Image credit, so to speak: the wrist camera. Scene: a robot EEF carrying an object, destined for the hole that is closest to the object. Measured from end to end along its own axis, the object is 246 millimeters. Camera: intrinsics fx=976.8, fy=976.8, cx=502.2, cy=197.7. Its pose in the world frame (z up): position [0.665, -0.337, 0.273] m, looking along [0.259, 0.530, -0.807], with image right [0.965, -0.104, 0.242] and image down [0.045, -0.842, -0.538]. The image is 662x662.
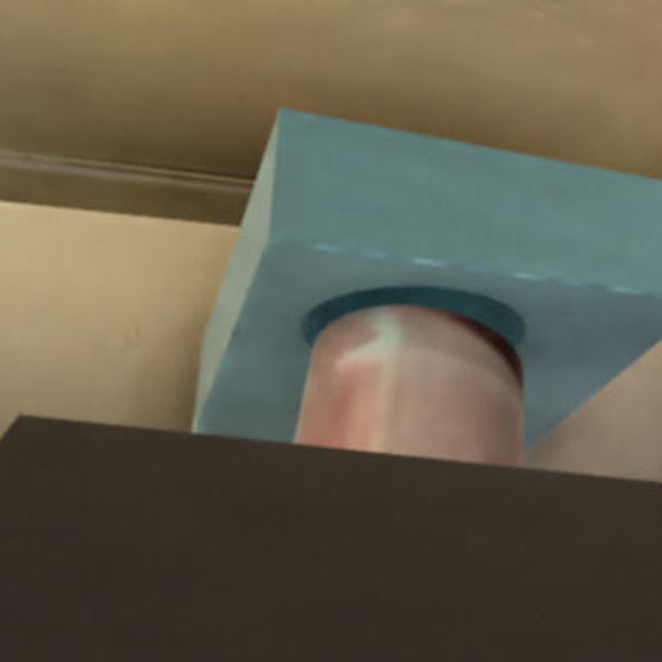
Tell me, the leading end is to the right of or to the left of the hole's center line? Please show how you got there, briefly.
Leading end at x=418, y=365, hole at x=415, y=332
Gap along the axis ≈ 7.8 mm
Pushed straight in, it lands at x=418, y=331
Its miss has a component of 3.4 px to the right
Scale that way ≈ 4.71 px/mm
Offset = 3.4 / 4.71 = 0.7 mm
Answer: Right

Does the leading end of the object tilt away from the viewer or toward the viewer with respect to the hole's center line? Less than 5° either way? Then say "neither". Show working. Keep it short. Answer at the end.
If it were straight, the object would be seen about 67° from end-on
It's seen about 52° from end-on
Its tail end leans 67 - 52 = 15° toward the viewer, so its leading end points away from the viewer
Answer: Away

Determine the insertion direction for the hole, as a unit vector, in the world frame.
[0.05, 1.00, 0.00]

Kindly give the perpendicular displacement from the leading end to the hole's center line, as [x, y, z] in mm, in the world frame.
[-0.6, 0.0, -0.5]

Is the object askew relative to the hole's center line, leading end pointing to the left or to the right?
Right

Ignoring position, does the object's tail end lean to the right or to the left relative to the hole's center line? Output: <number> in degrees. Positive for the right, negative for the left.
-5

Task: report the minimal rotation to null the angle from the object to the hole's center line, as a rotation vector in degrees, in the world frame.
[13, -1, 8]

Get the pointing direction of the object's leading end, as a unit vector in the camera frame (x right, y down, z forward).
[0.02, -0.67, 0.74]

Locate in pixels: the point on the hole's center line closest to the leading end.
x=415, y=366

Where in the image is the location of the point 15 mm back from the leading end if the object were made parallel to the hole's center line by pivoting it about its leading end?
x=419, y=435
